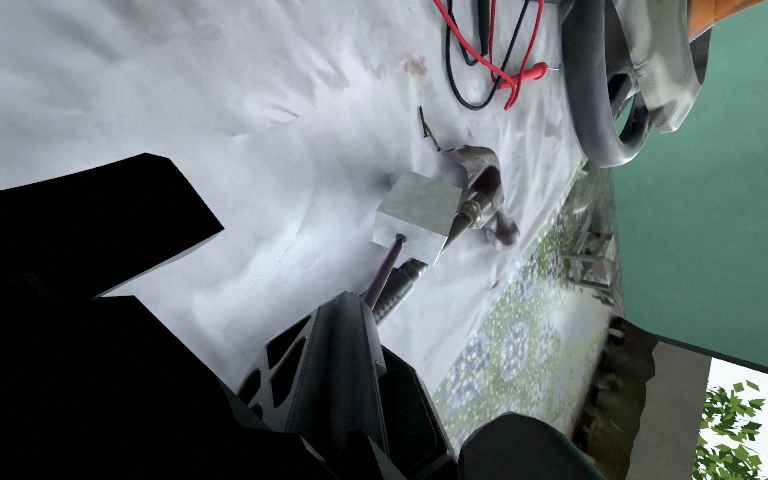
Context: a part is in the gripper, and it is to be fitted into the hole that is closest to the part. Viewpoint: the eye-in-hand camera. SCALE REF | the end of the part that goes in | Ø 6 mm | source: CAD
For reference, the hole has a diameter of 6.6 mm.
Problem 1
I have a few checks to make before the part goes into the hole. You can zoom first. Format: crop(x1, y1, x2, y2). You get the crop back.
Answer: crop(340, 200, 440, 300)
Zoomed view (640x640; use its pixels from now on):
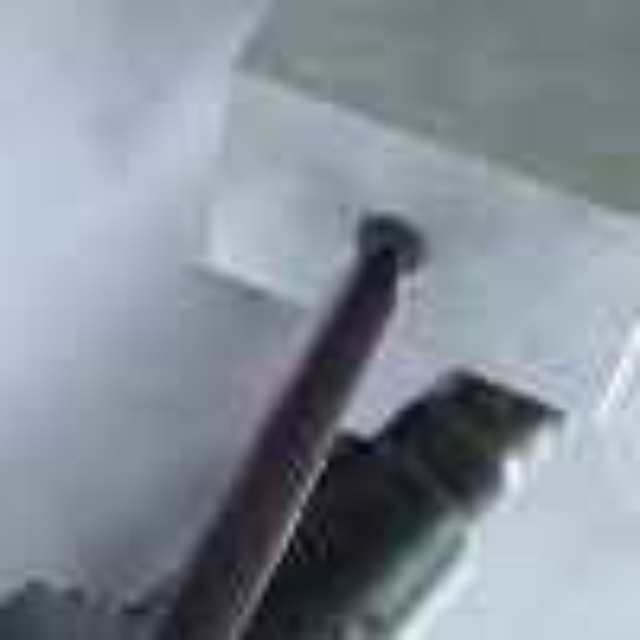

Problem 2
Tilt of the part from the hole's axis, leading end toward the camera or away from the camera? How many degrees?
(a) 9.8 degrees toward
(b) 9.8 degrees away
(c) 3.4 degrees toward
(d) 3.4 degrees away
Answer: c

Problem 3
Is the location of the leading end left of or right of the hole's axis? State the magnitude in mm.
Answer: 0 mm

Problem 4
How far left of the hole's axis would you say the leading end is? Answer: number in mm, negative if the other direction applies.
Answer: 0

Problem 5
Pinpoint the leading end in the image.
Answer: (384, 254)

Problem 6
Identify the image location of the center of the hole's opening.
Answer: (390, 244)

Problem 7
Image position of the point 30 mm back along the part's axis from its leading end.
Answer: (236, 543)

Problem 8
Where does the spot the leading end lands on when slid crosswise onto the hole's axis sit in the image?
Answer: (385, 253)

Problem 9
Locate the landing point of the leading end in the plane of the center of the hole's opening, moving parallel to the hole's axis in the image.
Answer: (388, 245)

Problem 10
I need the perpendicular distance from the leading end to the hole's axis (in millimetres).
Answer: 0 mm
